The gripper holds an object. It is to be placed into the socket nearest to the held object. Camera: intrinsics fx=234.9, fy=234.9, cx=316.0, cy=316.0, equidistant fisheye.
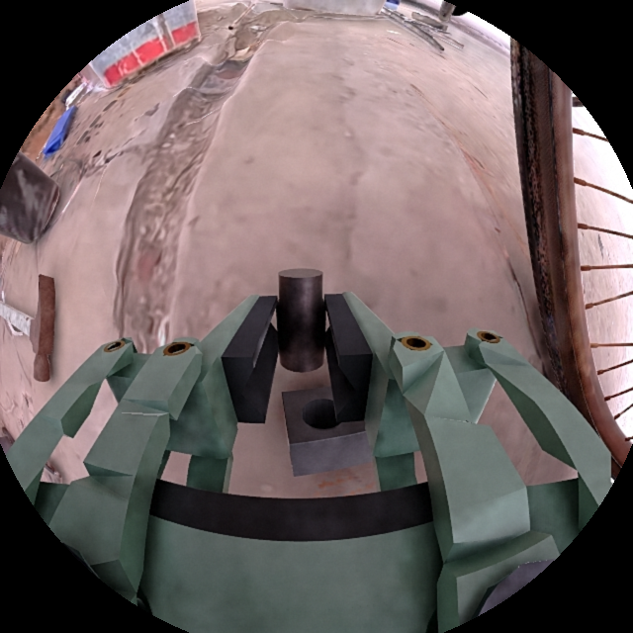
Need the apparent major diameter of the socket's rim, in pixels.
44 px

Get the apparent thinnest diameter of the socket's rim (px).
30 px

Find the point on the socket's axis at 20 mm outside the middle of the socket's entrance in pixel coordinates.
(323, 383)

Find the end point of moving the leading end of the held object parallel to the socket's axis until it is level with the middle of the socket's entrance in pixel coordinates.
(304, 415)

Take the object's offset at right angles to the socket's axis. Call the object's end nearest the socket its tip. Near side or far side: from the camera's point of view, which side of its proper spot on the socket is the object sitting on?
Near side

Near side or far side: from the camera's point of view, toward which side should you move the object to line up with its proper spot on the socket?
Far side

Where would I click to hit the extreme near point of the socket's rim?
(324, 429)

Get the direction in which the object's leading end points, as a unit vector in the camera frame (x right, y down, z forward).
[-0.01, 0.92, 0.38]

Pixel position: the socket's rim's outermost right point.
(345, 412)

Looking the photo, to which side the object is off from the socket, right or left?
Left

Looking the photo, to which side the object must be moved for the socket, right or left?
Right

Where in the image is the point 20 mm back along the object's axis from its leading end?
(301, 316)

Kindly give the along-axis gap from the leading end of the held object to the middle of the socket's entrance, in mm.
35.2 mm

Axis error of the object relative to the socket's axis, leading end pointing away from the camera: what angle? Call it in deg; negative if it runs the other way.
1.3

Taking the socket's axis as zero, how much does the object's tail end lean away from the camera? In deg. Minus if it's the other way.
-1.3

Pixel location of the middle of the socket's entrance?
(323, 412)
